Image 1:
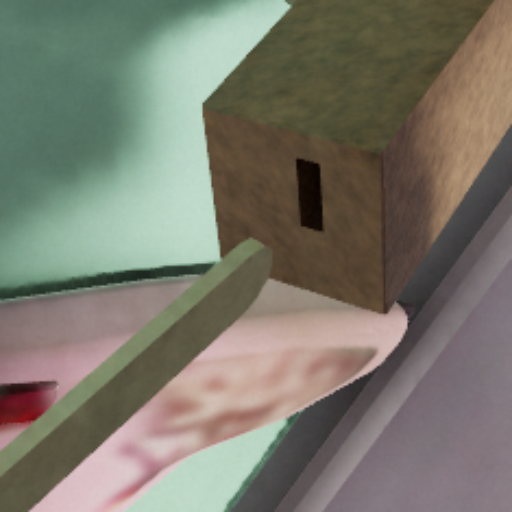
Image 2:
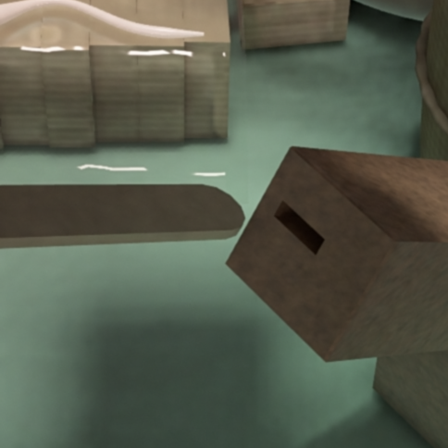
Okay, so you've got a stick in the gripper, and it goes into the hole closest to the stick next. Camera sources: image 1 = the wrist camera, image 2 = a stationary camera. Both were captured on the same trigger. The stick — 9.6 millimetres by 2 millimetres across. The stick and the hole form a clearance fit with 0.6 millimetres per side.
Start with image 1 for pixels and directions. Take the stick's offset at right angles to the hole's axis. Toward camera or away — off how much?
2.4 mm toward the camera.
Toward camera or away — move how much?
2.4 mm away from the camera.
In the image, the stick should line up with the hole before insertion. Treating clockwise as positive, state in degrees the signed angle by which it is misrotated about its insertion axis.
+10°
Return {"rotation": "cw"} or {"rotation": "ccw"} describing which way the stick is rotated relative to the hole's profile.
{"rotation": "cw"}
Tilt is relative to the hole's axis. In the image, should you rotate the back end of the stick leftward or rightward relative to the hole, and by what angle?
Rightward, 8°
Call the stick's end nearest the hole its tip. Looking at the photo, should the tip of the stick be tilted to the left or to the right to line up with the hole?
To the left.
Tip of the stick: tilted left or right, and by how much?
Right by 8°
